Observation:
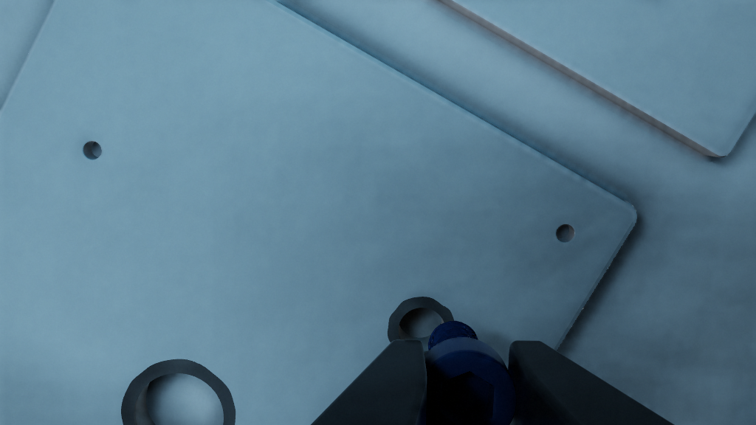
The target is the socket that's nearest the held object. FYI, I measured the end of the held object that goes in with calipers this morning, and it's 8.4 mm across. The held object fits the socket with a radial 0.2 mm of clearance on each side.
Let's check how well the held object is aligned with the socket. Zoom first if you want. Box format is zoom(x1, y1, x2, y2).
zoom(360, 205, 580, 425)
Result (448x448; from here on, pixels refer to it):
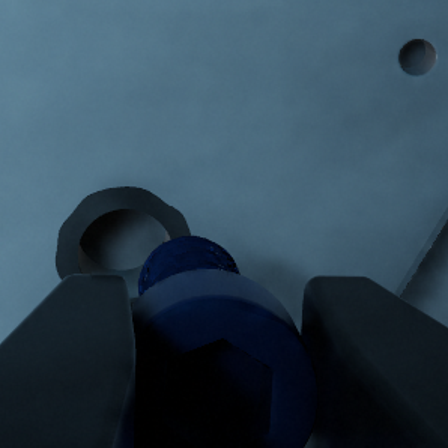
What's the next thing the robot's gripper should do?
Swing the held object's rear end 5 deg away from the camera, pivoting on its leading end. Shift the held object 4.8 mm left and 2.2 mm away from the camera. Then slide it straight in.
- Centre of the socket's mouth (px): (125, 255)
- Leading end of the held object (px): (189, 285)
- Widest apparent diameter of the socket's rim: 96 px
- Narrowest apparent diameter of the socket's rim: 91 px
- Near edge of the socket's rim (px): (115, 209)
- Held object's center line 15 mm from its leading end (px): (203, 334)
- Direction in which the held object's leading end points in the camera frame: [0.03, -0.07, 1.00]
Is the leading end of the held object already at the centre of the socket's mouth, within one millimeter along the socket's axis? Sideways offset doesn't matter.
No
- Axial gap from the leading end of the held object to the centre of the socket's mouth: 18.8 mm
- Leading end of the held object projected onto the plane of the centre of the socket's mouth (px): (172, 222)
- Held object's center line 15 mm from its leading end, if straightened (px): (207, 350)
